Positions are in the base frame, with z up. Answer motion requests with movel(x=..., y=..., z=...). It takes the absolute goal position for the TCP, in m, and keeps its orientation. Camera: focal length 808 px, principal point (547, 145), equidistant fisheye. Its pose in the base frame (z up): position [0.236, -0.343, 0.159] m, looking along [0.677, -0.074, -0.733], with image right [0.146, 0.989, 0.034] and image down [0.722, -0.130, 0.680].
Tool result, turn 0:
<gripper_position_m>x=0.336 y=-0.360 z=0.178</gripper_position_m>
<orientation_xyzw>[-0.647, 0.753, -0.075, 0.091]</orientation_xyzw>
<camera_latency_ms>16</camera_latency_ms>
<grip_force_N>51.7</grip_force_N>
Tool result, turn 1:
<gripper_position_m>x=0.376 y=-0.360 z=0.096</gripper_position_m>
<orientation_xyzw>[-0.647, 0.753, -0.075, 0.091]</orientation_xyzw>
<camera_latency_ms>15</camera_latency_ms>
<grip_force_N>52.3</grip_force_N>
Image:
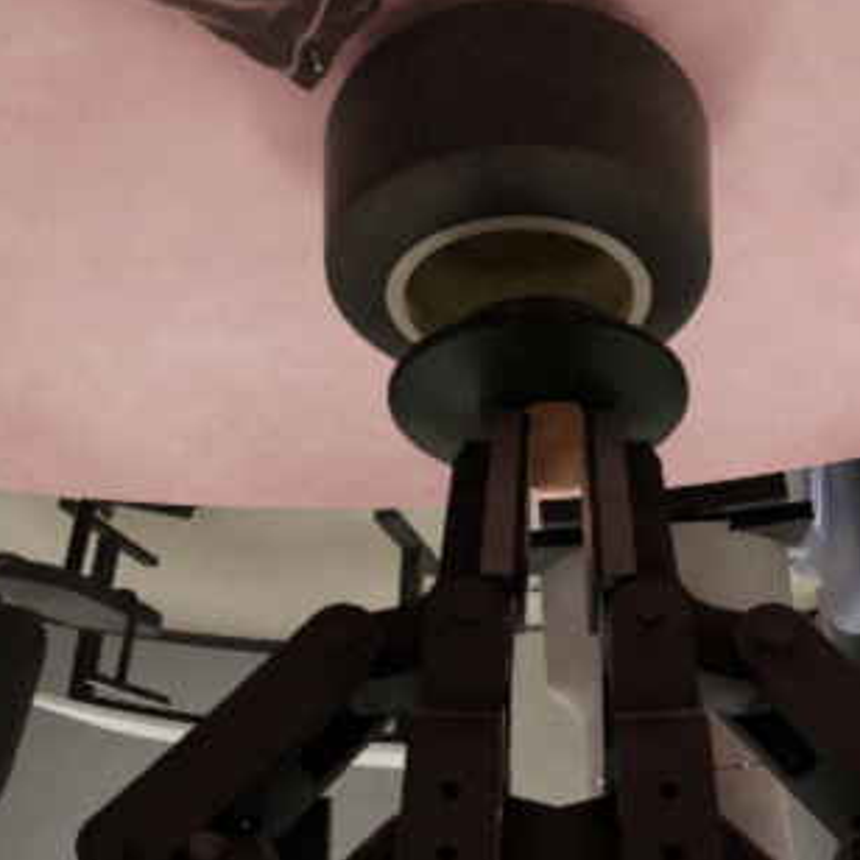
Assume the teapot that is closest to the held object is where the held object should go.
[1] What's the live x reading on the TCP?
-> 0.376 m

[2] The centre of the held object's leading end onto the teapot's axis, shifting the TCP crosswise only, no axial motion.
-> movel(x=0.375, y=-0.364, z=0.096)

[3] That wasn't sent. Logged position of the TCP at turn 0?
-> x=0.336 y=-0.360 z=0.178

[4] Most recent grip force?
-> 52.3 N
